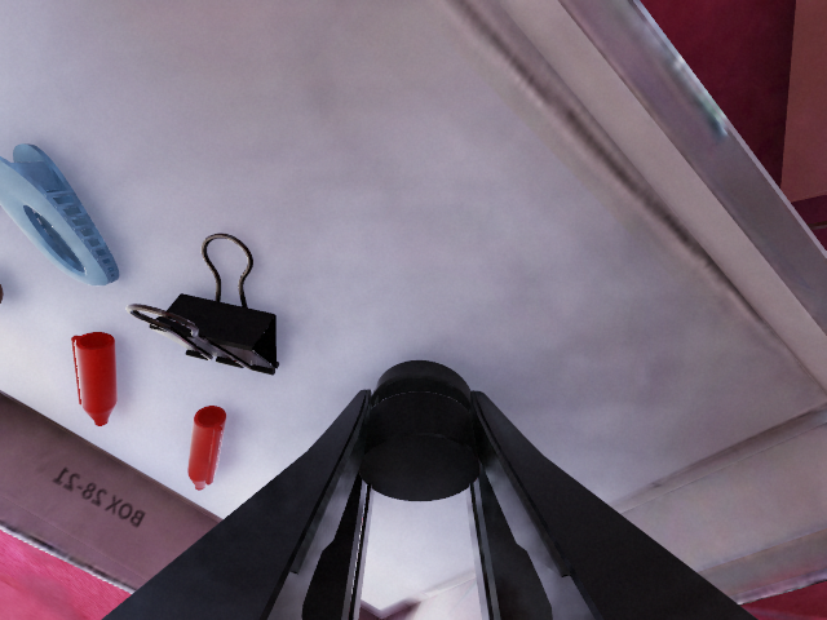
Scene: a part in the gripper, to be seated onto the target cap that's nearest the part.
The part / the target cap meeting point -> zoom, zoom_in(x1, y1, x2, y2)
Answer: zoom_in(310, 310, 530, 530)
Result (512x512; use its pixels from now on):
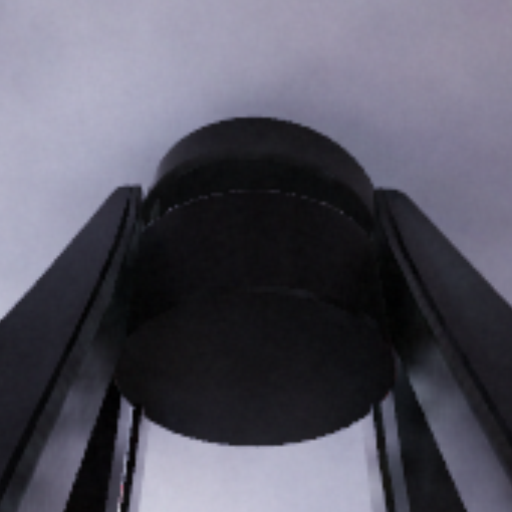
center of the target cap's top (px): (257, 250)
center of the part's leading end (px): (253, 275)
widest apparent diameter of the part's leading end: 255 px
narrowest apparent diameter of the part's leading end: 159 px
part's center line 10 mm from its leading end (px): (254, 351)
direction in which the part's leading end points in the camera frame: [0.00, -0.56, 0.83]
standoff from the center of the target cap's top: 3.9 mm
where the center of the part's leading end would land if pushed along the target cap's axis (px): (257, 252)
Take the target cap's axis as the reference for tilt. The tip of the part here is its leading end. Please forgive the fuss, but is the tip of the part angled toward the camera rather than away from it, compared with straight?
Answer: Yes
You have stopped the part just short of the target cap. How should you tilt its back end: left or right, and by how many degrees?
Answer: Left, 8.3°
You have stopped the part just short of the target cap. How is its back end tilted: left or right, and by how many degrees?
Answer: Right, 8.3°
